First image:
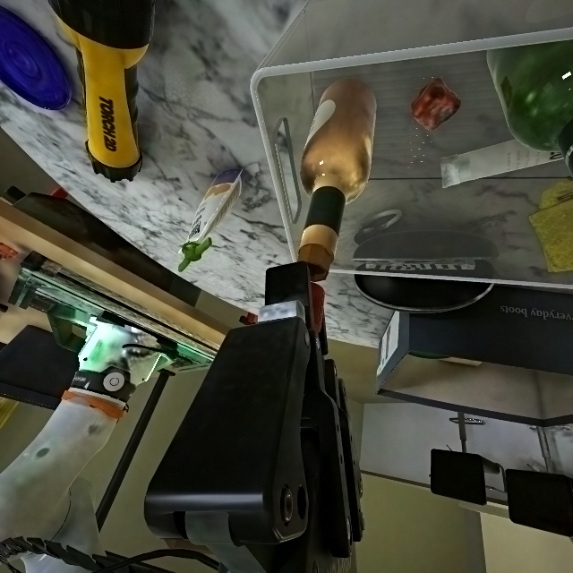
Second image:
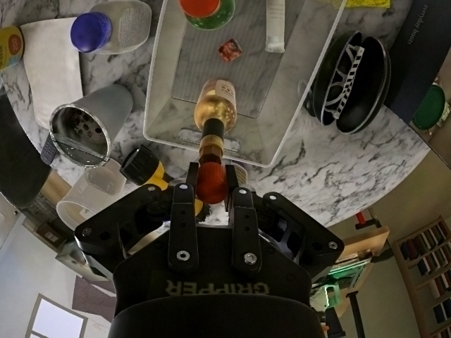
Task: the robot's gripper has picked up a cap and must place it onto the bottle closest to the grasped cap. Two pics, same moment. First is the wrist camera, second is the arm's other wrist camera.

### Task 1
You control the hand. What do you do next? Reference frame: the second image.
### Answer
Swing the cap's tail end 8.3° to the far side, pivoting on its leading end. Shift the cap 2 mm left and 3 mm to the near side. Then push it straight on.
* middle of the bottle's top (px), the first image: [311, 272]
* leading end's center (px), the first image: [303, 293]
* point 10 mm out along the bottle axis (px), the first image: [307, 287]
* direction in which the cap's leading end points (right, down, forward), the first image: [0.08, -0.83, 0.55]
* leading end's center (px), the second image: [211, 174]
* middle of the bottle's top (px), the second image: [210, 162]
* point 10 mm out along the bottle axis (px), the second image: [209, 170]
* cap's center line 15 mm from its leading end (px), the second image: [211, 186]
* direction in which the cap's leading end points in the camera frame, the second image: [-0.03, -0.52, 0.85]
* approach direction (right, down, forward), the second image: [0.01, -0.64, 0.77]
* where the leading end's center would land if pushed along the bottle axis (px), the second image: [212, 165]
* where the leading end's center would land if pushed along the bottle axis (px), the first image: [307, 274]
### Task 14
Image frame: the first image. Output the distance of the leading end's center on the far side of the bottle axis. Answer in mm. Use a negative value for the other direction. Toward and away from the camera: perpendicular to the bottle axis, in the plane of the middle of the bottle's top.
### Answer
3
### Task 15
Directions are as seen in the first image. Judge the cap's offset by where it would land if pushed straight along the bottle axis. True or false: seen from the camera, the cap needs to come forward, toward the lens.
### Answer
True
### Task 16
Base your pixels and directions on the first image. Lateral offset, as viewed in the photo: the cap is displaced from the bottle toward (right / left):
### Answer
Left
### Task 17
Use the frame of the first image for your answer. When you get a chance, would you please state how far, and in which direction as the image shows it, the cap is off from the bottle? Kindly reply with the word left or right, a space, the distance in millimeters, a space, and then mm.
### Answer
left 2 mm
